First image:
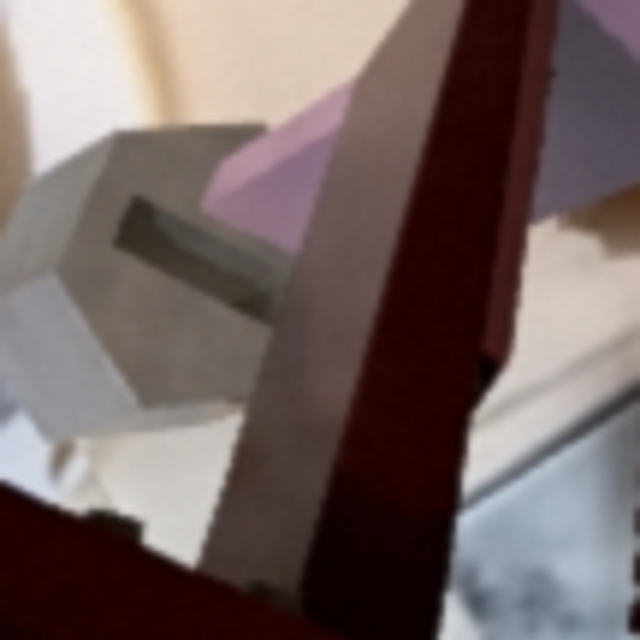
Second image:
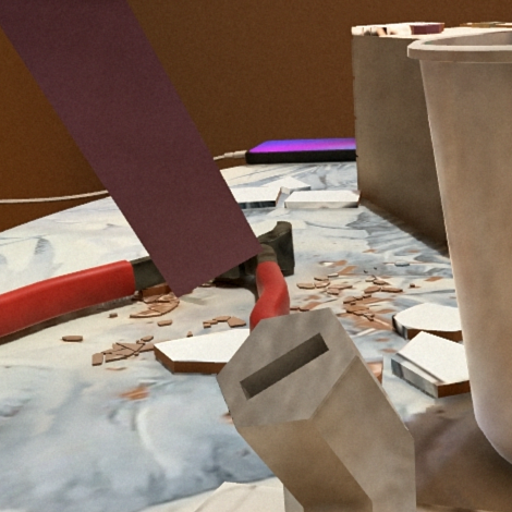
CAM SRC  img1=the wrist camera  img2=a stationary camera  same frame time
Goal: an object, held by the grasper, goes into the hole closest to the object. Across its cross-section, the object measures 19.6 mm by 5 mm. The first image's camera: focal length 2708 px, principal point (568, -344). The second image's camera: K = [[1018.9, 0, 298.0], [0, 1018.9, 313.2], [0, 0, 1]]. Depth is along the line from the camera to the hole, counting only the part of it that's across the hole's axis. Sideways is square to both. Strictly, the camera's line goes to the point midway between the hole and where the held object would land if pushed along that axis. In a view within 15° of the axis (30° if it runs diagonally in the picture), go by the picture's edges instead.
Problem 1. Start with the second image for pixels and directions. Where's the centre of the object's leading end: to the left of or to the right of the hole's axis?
Right
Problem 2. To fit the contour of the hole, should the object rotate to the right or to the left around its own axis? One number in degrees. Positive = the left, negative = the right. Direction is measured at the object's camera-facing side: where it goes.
1
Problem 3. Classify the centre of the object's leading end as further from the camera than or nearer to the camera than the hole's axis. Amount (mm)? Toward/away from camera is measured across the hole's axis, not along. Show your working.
The second image: leading end at (217, 268), hole at (283, 366)
The first image: leading end at (296, 227), hole at (205, 261)
Let g be the gap along the axis, d the offset away from the second image's camera, and s the offset to the right in the second image
s ≈ 1.2 mm
In the second image it looks 23.6 mm out along the axis: 0.73 g + 0.69 d = 23.6
In the first image it looks 9.6 mm out along the axis: 0.37 g - 0.6 d - 0.71 s = 9.6
Solving: g = 30.8 mm, d = 1.6 mm
Answer: Further, 1.6 mm
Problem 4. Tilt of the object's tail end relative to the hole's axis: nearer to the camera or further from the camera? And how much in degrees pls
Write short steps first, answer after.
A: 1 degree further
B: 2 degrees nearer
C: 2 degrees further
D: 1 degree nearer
Leading end at (217, 268)
50 mm back along its center line: (91, 57)
If it were straight, that would be at (73, 75)
The difference has a component of 5.4 px further from the camera
At about 2.52 px/mm, that's 5.4 / 2.52 = 2.1 mm
Its tail end leans asin(2.1 / 50) = 2° that way, so its leading end points nearer to the camera
Answer: C
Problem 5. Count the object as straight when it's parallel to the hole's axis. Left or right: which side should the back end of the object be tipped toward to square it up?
Left
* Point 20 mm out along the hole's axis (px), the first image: (272, 232)
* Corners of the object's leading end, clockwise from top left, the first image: (219, 163), (391, 245), (373, 291), (199, 209)
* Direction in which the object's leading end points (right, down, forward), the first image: [-0.38, 0.33, 0.87]
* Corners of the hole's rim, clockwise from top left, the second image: (239, 381), (319, 332), (329, 350), (247, 400)
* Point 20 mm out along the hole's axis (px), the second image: (241, 309)
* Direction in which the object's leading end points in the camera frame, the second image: [0.38, 0.68, 0.62]
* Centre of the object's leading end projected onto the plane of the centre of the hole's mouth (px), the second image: (284, 358)
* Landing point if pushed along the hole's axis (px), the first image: (190, 273)
